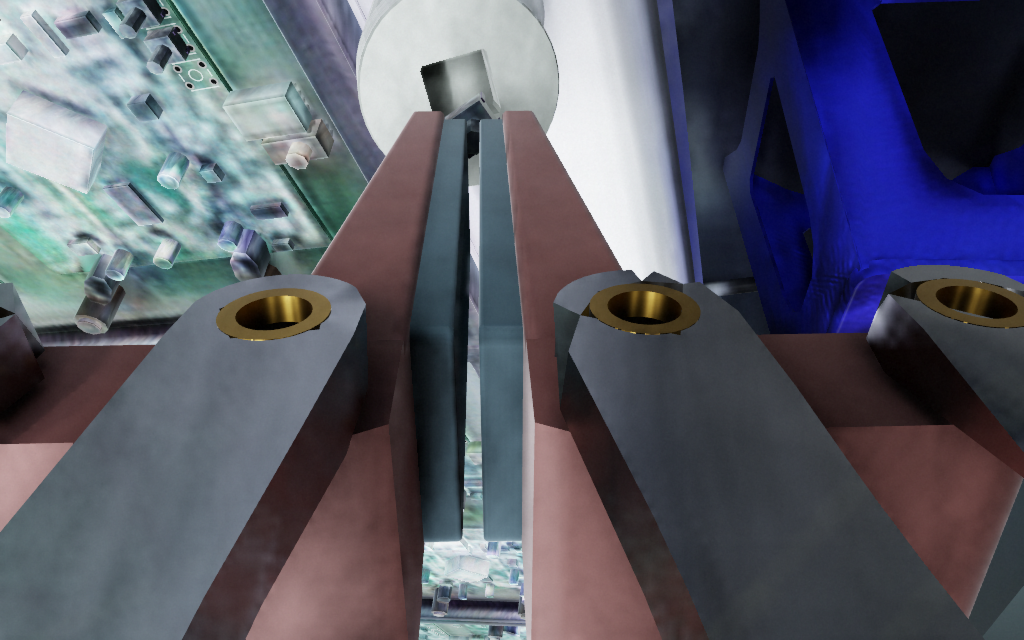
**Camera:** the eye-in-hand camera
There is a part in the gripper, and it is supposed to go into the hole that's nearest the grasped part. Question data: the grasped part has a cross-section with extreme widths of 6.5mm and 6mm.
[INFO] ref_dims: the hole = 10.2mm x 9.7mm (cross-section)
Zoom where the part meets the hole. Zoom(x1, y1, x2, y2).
zoom(340, 0, 580, 240)
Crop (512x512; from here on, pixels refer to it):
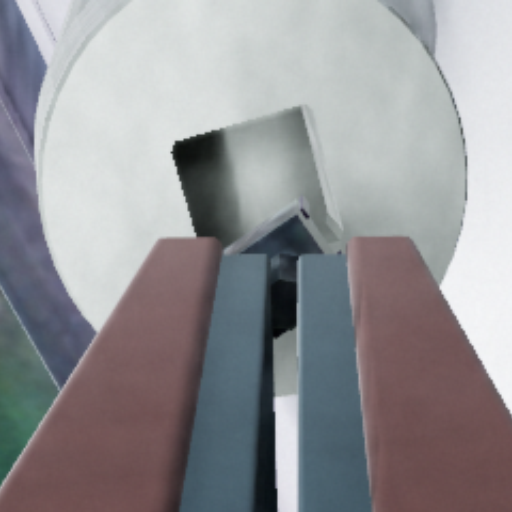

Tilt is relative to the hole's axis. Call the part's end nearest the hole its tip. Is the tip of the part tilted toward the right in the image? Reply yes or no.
yes

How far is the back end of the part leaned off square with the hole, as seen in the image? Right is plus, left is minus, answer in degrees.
-9°

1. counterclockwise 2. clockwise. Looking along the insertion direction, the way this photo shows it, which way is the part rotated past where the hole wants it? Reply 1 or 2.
1

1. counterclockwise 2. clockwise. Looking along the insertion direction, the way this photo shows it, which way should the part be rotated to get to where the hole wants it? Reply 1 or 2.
2

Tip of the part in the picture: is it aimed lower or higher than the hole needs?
higher

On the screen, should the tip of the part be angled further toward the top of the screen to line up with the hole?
No

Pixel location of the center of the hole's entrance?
[259, 192]

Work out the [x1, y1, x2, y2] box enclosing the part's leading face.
[223, 194, 347, 312]

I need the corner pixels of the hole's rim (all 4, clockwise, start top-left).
[169, 143], [311, 102], [345, 238], [209, 279]

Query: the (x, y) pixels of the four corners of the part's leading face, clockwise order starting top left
[223, 249], [302, 194], [347, 259], [269, 312]

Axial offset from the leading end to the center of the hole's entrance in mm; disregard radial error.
Can't tell exactly when looking along the axis: about 0 to 8 mm. A look from the side would help.

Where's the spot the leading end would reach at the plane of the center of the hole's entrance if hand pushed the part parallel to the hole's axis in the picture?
[273, 235]
